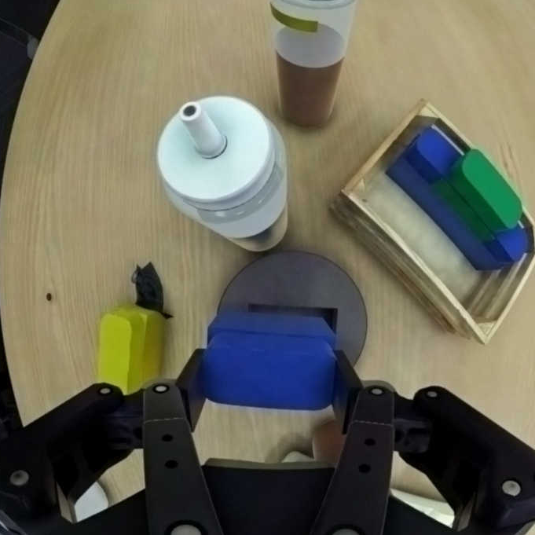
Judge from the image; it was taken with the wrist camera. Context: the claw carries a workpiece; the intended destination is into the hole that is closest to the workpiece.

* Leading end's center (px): [269, 338]
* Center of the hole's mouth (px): [291, 328]
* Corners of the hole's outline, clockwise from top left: [248, 303], [338, 308], [333, 352], [246, 346]
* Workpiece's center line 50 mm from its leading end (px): [269, 373]
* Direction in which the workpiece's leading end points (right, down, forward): [0.06, -0.06, 1.00]
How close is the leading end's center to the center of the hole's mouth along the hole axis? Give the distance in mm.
Unclear when looking along the axis: probably 12 to 34 mm. A look from the side would help.
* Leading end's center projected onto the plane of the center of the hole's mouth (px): [272, 328]
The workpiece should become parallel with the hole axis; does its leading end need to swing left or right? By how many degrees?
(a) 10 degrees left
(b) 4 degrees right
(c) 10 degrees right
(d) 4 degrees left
b
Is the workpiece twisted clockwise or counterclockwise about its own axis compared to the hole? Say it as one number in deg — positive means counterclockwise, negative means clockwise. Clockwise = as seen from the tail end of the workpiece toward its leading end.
-1
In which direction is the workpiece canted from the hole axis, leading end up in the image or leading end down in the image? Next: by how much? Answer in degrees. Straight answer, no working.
Up, 5 degrees
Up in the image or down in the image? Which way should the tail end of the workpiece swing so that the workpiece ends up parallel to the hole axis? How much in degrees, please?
Up, 5 degrees
